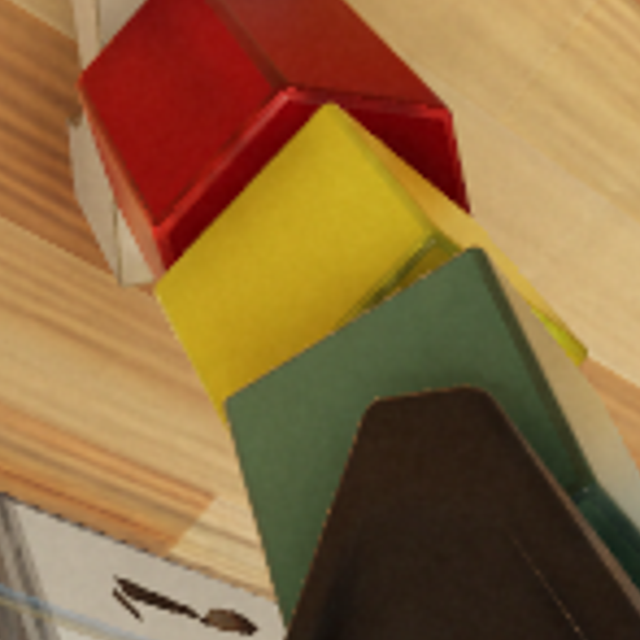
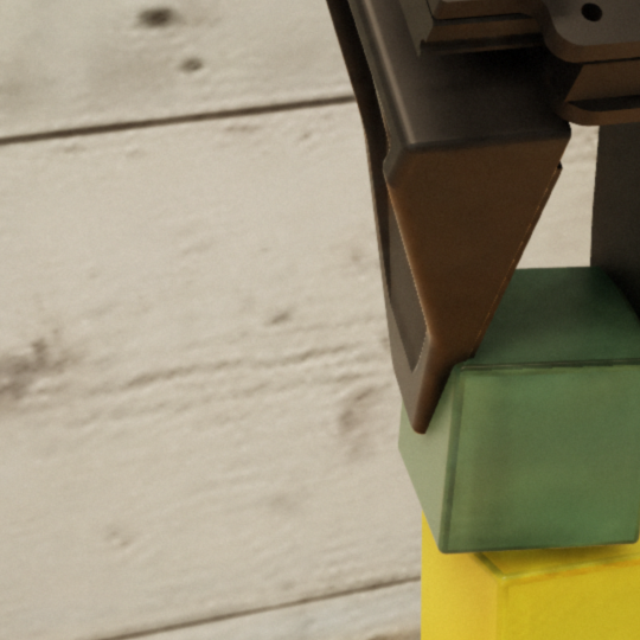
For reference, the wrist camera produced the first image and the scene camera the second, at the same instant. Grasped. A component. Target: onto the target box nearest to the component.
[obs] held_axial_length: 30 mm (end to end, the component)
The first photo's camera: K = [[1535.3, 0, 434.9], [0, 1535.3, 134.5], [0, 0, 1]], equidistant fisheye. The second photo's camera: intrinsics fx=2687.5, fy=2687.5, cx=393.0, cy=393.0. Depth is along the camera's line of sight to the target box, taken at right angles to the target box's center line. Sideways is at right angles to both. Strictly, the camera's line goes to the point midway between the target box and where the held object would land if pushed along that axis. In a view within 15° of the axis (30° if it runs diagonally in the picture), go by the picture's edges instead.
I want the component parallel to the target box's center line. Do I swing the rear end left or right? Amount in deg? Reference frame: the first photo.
right, 10 deg

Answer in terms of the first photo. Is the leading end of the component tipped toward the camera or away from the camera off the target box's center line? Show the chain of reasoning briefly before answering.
If it were straight, the component would be seen about 46° from end-on
It's seen about 49° from end-on
Its rear end leans 49 - 46 = 3° away from the camera, so its leading end points toward the camera
Answer: toward

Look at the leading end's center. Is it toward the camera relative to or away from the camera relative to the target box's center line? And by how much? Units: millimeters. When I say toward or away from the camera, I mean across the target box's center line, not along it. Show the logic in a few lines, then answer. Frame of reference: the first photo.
The first photo: leading end at [418, 397], target box at [422, 401]
The second photo: leading end at [515, 497], target box at [551, 524]
Let g be the gap along the axis, d the offset away from the first photo's camera, and s the offset to the right in the first photo
s ≈ -0.1 mm
In the first photo it looks -0.5 mm out along the axis: 0.72 g + 0.7 d = -0.5
In the second photo it looks -5.3 mm across the axis (right is positive): 0.98 d - 0.18 s = -5.3
Solving: g = 4.6 mm, d = -5.4 mm
Answer: toward, 5.4 mm

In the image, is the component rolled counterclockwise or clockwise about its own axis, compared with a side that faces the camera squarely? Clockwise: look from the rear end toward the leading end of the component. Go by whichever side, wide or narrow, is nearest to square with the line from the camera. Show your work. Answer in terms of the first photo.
Across its leading end, its midline runs from [297, 470] to [543, 321]
Square to the camera, that would run from [281, 450] to [554, 342]
So it's rolled about 15° counterclockwise
Answer: counterclockwise

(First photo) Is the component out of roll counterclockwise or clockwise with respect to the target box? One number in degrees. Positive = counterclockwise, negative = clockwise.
-9

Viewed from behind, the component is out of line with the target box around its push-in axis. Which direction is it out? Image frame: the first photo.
Clockwise
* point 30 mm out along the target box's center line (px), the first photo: [561, 596]
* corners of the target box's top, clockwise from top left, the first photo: [439, 231], [595, 359], [407, 545], [231, 443]
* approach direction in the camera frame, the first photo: [-0.42, -0.46, 0.78]
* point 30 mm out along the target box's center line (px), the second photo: [556, 327]
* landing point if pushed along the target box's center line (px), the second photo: [514, 526]
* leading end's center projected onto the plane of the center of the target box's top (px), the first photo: [399, 370]

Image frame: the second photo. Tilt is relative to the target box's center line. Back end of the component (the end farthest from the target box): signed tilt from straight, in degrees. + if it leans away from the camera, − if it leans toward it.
-9°

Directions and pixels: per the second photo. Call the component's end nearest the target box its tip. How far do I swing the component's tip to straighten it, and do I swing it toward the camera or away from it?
9°, toward the camera
